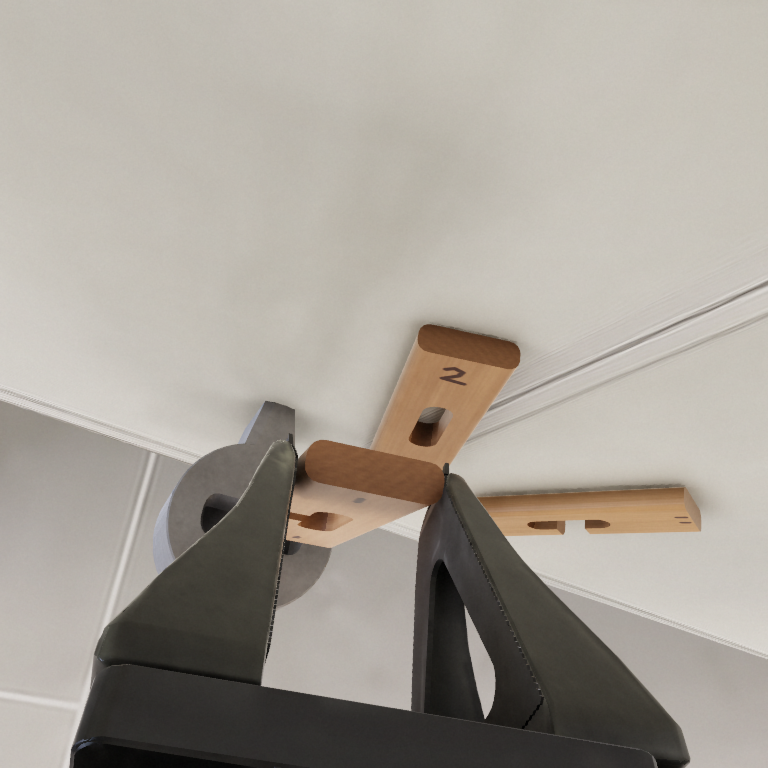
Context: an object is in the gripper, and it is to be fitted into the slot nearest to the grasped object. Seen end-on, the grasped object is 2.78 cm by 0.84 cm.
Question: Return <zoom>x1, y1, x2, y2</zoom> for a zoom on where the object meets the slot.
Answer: <zoom>150, 350, 500, 700</zoom>
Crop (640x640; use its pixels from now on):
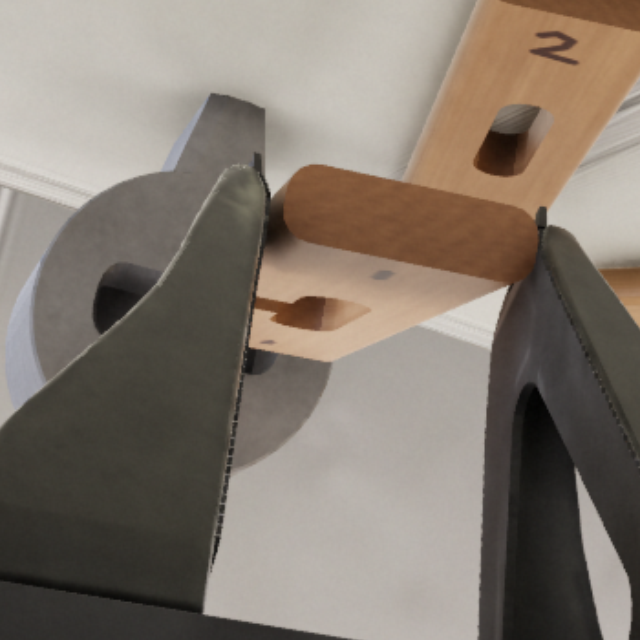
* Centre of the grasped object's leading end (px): (264, 322)
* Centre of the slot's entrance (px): (189, 318)
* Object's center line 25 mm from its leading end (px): (293, 303)
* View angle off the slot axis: 19.2°
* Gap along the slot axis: 21.4 mm
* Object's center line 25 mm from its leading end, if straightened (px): (313, 283)
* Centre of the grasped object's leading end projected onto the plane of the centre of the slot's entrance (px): (228, 351)
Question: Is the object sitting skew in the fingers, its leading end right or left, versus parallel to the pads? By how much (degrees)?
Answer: 3.0° left
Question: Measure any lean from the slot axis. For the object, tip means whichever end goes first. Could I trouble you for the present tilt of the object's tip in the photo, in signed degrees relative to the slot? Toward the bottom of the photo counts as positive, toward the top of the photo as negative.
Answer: -7.2°
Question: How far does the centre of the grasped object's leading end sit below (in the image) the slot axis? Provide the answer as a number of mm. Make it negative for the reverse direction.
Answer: 5.0
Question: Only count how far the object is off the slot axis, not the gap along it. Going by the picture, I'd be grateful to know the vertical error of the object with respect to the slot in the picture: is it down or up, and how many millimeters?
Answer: Down, 5.0 mm
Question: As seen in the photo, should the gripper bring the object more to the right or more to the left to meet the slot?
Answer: It should bring it more to the left.
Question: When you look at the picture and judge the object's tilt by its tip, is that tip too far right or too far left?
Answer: The tip is too far right.
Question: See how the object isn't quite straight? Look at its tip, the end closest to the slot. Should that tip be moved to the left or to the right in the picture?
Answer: Left
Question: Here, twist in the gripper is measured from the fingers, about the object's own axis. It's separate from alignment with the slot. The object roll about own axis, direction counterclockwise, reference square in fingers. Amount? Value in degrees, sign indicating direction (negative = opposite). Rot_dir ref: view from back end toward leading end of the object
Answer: -0.3
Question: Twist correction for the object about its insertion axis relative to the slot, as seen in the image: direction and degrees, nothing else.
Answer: clockwise 2.6°
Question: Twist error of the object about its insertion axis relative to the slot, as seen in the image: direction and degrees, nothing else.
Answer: counterclockwise 2.6°
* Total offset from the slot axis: 8.7 mm
